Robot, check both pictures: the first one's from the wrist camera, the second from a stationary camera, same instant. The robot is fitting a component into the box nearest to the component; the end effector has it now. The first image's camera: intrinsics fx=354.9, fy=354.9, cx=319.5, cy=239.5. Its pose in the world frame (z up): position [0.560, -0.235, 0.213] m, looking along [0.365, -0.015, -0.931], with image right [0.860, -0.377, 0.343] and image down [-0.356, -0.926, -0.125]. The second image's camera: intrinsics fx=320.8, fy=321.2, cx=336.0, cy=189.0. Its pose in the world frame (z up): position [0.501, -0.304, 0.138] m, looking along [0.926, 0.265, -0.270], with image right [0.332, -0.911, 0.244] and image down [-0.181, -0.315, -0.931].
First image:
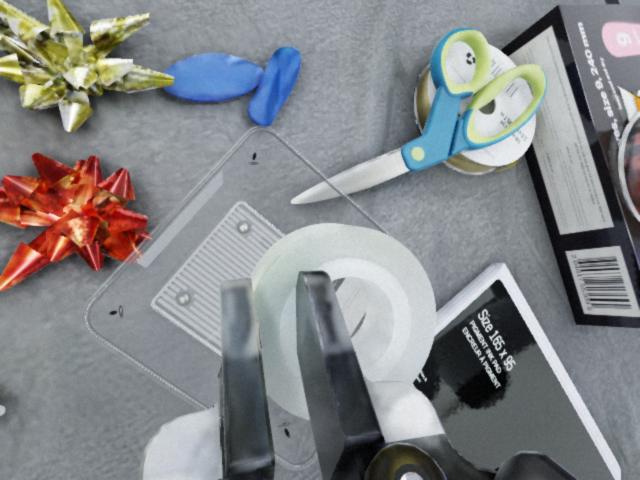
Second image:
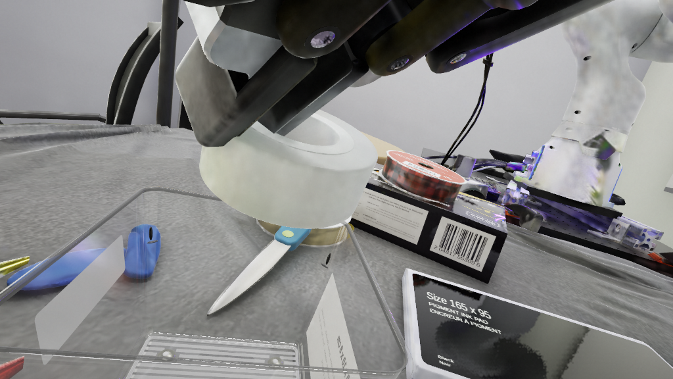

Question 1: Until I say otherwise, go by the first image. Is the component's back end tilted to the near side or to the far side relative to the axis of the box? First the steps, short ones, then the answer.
Leading end at [327, 307]
10 mm back along its center line: [337, 316]
If it were straight, that would be at [340, 309]
The difference has a component of 2.2 px to the near side
At about 3.19 px/mm, that's 2.2 / 3.19 = 0.7 mm
Its back end leans asin(0.7 / 10) = 4° that way, so its leading end points to the far side
Answer: near side

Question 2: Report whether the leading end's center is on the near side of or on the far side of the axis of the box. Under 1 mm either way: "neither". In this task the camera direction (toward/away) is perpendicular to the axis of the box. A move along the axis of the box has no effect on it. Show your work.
The first image: leading end at [327, 307], box at [282, 290]
The second image: leading end at [283, 178], box at [241, 250]
Let g be the gap along the axis, d the offset away from the first image's camera, and s the offset downward in the first image
s ≈ 4.3 mm
In the first image it looks 14.5 mm out along the axis: 0.24 g + 0.97 d - 0.06 s = 14.5
In the second image it looks 25.4 mm out along the axis: 0.87 g + 0.25 d - 0.42 s = 25.4
Solving: g = 29.0 mm, d = 8.0 mm
Answer: far side

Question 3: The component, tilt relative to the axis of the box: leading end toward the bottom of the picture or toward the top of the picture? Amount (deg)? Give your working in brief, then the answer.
Leading end at [327, 307]
10 mm back along its center line: [337, 316]
If it were straight, that would be at [340, 309]
The difference has a component of 7.8 px toward the bottom of the picture
At about 3.53 px/mm, that's 7.8 / 3.53 = 2.2 mm
Its back end leans asin(2.2 / 10) = 13° that way, so its leading end points toward the top of the picture
Answer: up, 13°

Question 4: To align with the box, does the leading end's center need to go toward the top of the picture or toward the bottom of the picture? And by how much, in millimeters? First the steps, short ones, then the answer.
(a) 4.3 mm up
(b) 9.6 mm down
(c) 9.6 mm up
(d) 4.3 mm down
Leading end at [327, 307], box at [282, 290]
Gap along the axis ≈ 29.0 mm
Pushed straight in, it lands at [300, 303]
Its miss has a component of 11.3 px toward the bottom of the picture
Scale that way ≈ 2.61 px/mm
Offset = 11.3 / 2.61 = 4.3 mm
Answer: a

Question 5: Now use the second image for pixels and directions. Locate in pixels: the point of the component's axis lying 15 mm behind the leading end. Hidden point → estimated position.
[295, 138]

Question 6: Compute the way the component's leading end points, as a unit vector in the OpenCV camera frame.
[-0.33, 0.83, 0.46]

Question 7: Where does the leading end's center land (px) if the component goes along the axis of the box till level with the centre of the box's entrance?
[267, 253]

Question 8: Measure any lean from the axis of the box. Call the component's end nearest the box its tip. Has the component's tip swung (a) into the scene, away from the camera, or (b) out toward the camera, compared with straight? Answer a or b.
a

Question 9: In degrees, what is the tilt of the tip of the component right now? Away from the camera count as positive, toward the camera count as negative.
+13°
